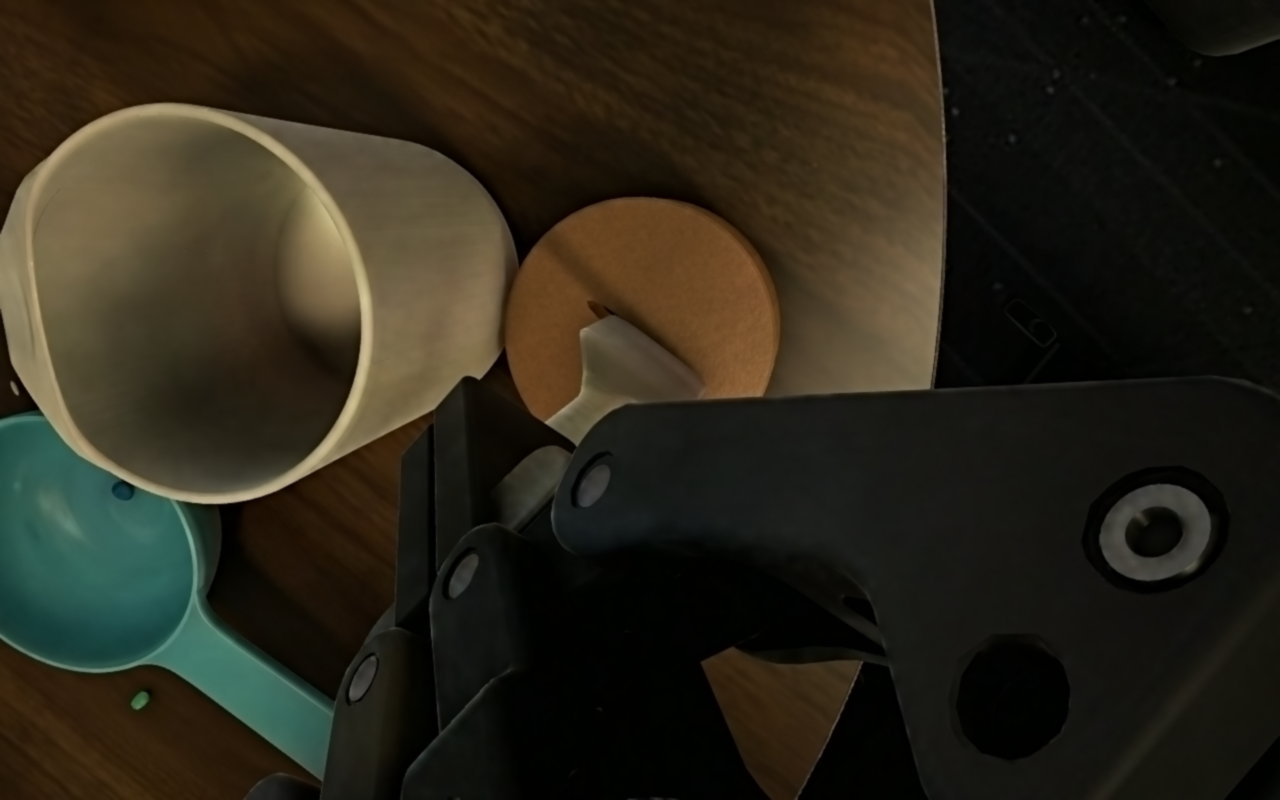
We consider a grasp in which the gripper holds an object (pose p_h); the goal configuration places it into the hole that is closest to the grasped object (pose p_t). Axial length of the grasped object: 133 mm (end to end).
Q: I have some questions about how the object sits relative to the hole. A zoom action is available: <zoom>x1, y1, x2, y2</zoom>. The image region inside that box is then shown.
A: <zoom>500, 230, 760, 490</zoom>
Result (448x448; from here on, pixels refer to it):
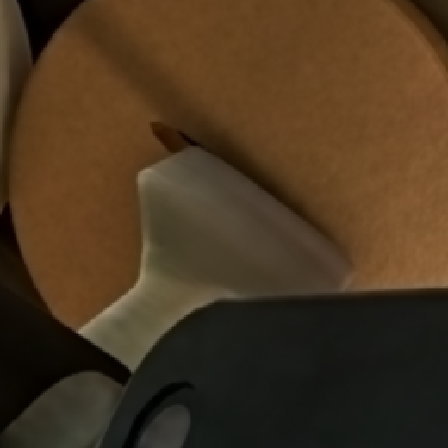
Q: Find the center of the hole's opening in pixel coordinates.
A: [234, 186]
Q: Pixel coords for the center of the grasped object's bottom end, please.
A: [273, 209]
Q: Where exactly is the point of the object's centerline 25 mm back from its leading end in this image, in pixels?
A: [240, 238]
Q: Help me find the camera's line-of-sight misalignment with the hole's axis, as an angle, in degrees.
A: 13
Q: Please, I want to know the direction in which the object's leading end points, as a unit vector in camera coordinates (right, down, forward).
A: [0.19, -0.21, 0.96]
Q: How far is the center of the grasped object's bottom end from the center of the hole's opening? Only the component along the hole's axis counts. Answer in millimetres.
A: Can't tell exactly from nearly end-on: about 0 to 23 mm. A side view would help.
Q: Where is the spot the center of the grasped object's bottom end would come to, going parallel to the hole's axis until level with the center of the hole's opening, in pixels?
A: [275, 207]
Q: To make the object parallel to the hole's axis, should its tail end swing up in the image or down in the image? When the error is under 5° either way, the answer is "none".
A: none
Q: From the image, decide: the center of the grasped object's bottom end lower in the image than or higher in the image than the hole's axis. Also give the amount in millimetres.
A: 3.0 mm lower
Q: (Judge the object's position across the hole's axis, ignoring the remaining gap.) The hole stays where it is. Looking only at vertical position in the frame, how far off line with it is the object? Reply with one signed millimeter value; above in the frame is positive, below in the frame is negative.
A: -3.0 mm
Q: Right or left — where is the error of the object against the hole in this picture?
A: Right
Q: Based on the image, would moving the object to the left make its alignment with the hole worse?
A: No
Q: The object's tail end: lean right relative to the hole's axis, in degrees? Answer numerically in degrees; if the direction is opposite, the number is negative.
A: -1
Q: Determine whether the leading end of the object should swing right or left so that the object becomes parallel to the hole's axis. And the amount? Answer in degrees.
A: 1° left
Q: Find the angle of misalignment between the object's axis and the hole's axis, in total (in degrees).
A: 1
